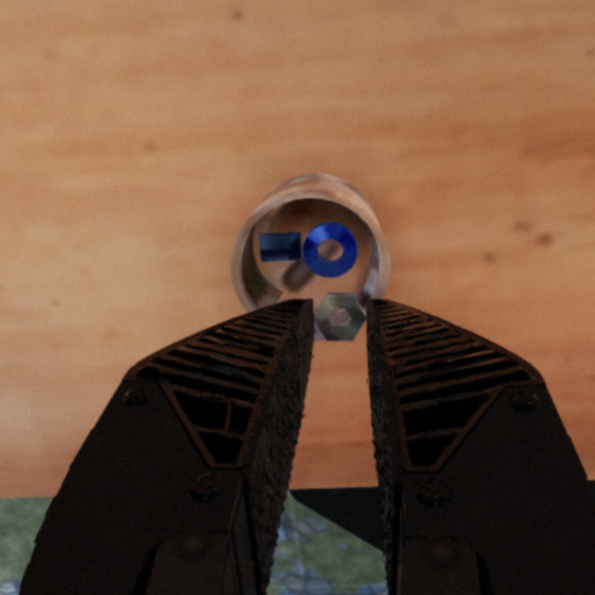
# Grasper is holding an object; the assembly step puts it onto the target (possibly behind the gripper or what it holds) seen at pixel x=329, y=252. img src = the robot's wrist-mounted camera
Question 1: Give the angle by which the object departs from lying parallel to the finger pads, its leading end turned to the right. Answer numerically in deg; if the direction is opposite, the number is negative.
0
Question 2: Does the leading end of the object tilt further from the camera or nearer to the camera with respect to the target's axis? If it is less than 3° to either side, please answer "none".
Further
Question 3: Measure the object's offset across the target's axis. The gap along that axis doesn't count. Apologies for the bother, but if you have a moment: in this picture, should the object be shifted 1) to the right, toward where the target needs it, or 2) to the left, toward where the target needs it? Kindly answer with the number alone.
2
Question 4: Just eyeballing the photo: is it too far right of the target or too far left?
It's too far right.
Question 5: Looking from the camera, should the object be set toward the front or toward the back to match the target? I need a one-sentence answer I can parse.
It should be set toward the front.
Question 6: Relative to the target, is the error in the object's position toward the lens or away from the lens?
Away from the lens
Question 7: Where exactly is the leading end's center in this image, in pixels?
(340, 314)
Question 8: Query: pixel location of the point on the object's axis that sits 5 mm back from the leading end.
(339, 318)
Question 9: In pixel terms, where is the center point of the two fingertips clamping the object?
(340, 315)
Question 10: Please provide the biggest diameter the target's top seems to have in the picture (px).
55 px
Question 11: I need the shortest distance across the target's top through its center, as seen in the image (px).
52 px
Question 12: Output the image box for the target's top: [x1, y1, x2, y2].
[302, 225, 357, 277]
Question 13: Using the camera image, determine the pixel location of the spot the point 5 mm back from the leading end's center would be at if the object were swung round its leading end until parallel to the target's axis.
(339, 322)
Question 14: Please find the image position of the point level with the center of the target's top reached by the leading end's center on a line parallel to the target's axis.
(343, 278)
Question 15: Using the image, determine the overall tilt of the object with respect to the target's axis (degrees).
12°
